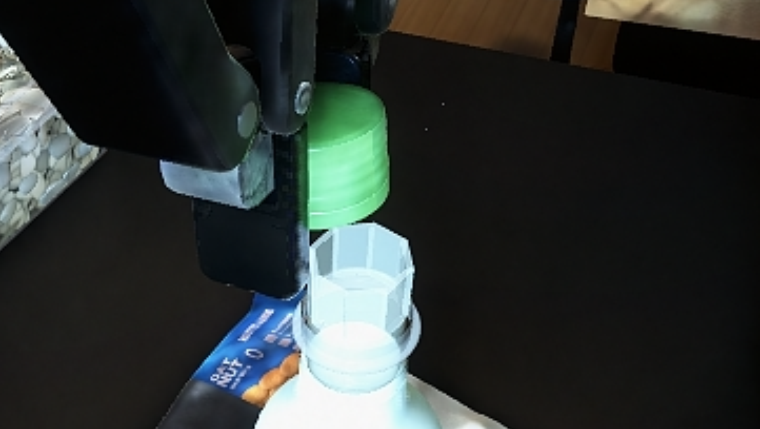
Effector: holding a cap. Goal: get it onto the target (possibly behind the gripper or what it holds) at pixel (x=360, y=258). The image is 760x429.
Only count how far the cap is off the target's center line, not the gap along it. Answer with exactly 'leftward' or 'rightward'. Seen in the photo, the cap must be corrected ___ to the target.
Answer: rightward
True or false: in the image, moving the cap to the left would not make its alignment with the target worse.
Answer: False
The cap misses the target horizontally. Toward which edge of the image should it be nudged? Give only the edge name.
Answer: right
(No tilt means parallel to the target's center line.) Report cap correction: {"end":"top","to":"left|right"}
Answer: {"end":"top","to":"right"}
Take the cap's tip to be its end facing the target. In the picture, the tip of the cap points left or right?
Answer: right
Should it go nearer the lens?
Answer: Yes
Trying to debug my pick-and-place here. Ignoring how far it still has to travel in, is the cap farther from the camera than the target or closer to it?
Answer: Farther
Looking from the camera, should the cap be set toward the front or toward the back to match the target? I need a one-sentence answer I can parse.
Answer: It should be set toward the front.
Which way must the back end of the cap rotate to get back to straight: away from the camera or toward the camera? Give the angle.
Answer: Toward the camera, 9.4°
